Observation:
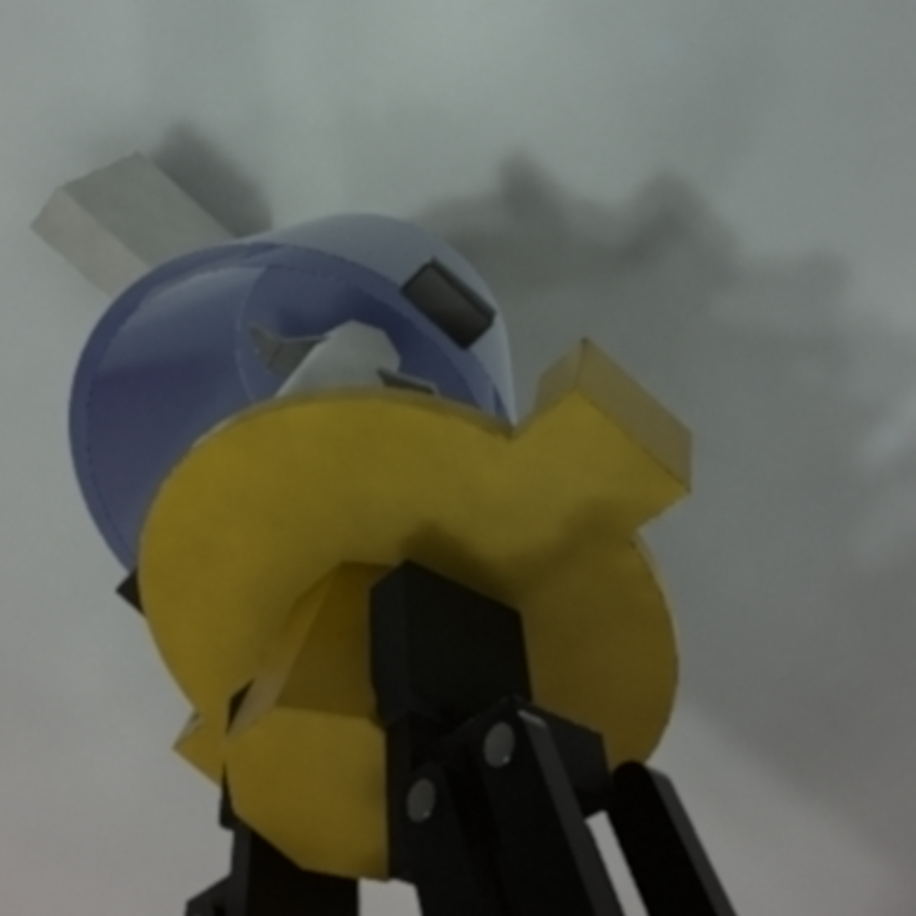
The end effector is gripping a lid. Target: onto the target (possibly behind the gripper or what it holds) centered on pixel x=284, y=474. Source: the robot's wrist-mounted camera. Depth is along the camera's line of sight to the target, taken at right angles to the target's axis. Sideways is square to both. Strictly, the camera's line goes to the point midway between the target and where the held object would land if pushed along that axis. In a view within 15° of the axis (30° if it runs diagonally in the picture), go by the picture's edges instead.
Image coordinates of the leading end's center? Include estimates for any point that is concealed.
(413, 578)

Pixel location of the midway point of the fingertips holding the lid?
(370, 649)

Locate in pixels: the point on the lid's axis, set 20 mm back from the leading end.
(373, 687)

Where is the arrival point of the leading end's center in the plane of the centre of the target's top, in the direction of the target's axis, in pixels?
(423, 552)

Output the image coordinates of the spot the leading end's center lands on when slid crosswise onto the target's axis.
(268, 497)

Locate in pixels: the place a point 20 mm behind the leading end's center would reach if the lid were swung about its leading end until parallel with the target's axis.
(376, 675)

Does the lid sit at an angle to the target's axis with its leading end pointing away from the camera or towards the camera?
Towards

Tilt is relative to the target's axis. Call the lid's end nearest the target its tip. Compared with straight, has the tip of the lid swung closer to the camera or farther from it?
closer

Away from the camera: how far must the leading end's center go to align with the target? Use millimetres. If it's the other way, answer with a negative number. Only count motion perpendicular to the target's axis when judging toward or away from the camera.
-0.6
